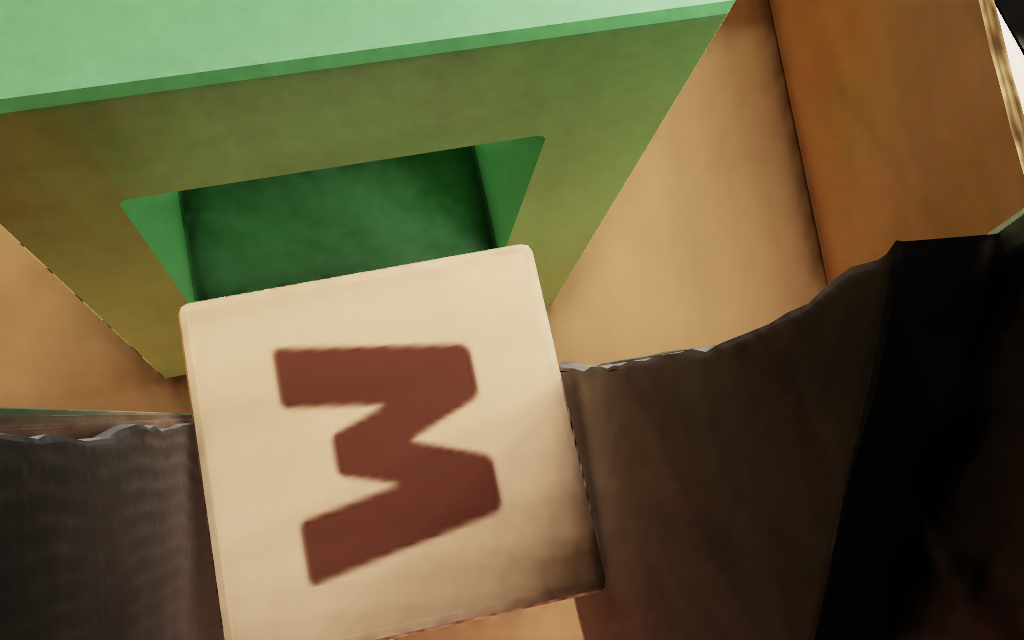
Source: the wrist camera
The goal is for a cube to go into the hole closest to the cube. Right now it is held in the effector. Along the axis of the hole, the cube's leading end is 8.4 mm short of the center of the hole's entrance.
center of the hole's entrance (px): (347, 238)
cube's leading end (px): (367, 316)
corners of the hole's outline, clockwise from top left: (116, 200), (547, 134), (499, 263), (198, 316)
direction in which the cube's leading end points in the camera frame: [-0.21, -0.95, 0.23]
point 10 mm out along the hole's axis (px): (365, 333)
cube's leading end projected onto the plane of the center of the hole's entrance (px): (352, 237)
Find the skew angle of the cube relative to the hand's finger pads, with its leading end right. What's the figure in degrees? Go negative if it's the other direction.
-5.4
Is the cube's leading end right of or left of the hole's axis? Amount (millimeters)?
0.5 mm right
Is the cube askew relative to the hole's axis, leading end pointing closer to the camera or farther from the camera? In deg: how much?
0.5 degrees farther
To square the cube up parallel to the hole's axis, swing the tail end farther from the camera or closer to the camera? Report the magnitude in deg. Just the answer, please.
0.5 degrees farther
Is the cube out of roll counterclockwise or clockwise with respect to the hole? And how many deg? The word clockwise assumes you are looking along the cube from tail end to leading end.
2.5 degrees counterclockwise
